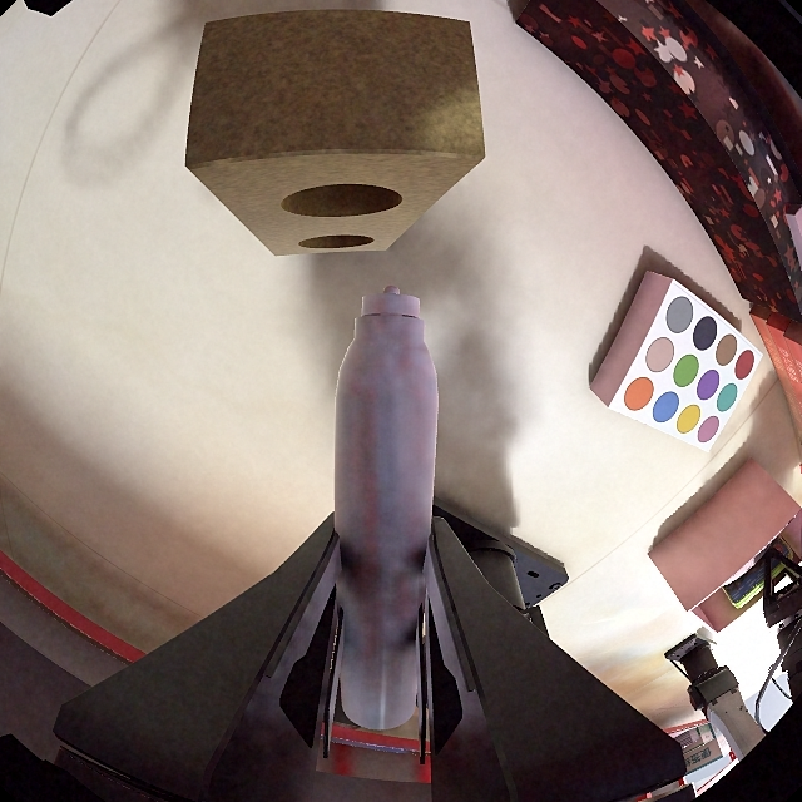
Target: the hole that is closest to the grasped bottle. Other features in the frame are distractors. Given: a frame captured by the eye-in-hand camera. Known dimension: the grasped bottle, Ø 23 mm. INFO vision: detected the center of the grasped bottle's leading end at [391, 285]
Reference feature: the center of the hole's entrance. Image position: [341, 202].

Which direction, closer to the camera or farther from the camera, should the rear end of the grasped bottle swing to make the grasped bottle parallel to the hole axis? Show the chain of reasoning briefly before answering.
If it were straight, the grasped bottle would be seen about 87° from end-on
It's seen about 78° from end-on
Its rear end leans 87 - 78 = 9° closer to the camera, so its leading end points farther from the camera
Answer: Farther
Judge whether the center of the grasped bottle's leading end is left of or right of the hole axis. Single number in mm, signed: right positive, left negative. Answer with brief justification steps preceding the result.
Leading end at [391, 285], hole at [341, 202]
Gap along the axis ≈ 19.8 mm
Pushed straight in, it lands at [388, 200]
Its miss has a component of 46.9 px right
Scale that way ≈ 4.44 px/mm
Offset = 46.9 / 4.44 = 10.6 mm
Answer: 10.6
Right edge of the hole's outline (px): [402, 200]
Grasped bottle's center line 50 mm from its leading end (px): [383, 502]
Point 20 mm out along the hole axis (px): [344, 288]
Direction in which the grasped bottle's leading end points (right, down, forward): [0.04, -1.00, -0.09]
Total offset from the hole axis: 10.6 mm
